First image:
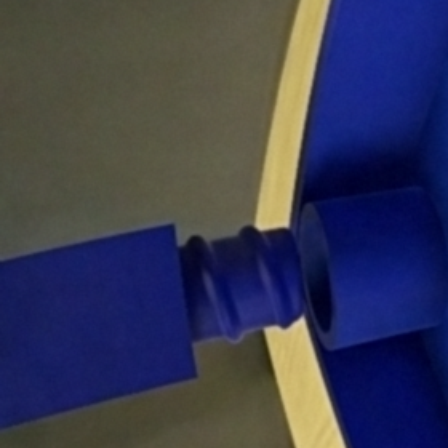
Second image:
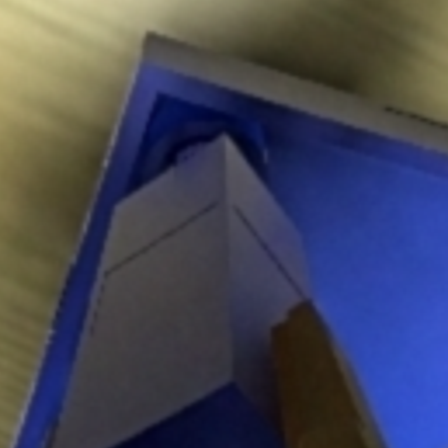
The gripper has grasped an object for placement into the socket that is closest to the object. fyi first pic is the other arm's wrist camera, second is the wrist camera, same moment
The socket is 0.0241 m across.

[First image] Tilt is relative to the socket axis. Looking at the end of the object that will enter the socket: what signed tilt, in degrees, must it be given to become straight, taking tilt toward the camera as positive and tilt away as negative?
-2°

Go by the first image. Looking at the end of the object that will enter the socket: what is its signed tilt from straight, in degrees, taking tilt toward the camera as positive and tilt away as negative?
2°

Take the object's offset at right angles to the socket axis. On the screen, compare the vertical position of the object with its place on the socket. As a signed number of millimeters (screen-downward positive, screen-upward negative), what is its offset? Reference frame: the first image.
-1.6 mm

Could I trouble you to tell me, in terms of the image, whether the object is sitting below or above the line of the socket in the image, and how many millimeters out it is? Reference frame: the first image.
Above, 1.6 mm
